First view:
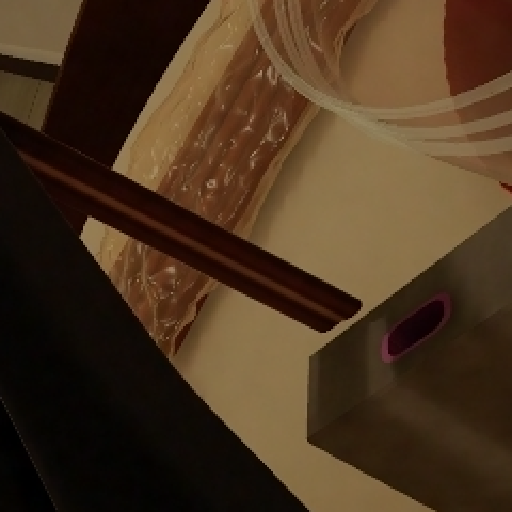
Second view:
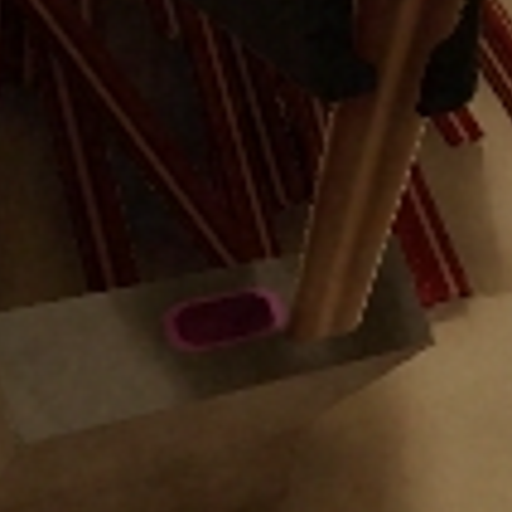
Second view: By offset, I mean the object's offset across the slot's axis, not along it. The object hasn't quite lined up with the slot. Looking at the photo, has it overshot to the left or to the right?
It has overshot to the right.
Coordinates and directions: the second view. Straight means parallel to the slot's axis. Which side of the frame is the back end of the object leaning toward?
Left
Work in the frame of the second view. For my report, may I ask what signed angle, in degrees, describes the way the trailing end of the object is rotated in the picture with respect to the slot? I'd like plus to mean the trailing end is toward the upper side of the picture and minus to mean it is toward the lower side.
+6°
